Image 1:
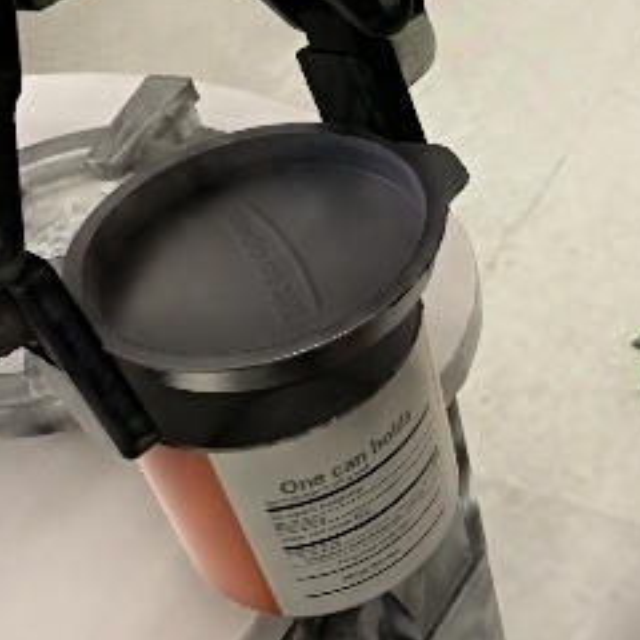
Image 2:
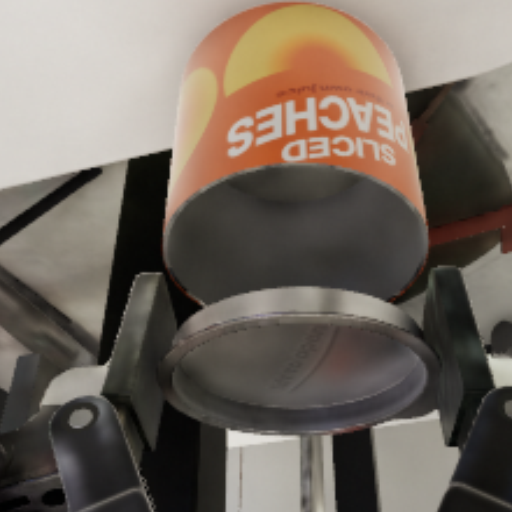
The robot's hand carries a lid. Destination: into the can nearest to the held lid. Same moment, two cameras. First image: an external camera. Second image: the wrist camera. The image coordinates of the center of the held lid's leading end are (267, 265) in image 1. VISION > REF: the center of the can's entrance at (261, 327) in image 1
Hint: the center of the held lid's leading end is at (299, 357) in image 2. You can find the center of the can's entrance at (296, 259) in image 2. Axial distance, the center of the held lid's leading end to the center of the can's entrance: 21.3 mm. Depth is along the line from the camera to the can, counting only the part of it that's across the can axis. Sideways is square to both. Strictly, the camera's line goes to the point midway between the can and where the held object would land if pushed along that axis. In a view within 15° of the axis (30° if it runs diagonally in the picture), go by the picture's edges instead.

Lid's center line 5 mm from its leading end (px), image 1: (260, 243)
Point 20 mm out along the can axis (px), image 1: (232, 248)
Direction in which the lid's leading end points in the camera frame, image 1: [0.10, 0.70, 0.71]
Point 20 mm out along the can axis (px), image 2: (297, 329)
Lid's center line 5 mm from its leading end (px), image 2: (299, 376)
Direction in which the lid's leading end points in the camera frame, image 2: [-0.02, -0.87, 0.50]
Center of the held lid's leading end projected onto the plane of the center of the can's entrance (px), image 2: (297, 285)
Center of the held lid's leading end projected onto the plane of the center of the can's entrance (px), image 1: (297, 350)
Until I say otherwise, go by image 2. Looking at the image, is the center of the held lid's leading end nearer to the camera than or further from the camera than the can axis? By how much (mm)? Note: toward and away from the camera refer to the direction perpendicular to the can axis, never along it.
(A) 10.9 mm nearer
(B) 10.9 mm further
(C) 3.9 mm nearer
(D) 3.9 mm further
B
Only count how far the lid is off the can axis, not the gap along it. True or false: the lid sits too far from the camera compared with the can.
True
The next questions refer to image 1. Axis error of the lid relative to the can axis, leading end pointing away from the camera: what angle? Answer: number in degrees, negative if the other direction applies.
1
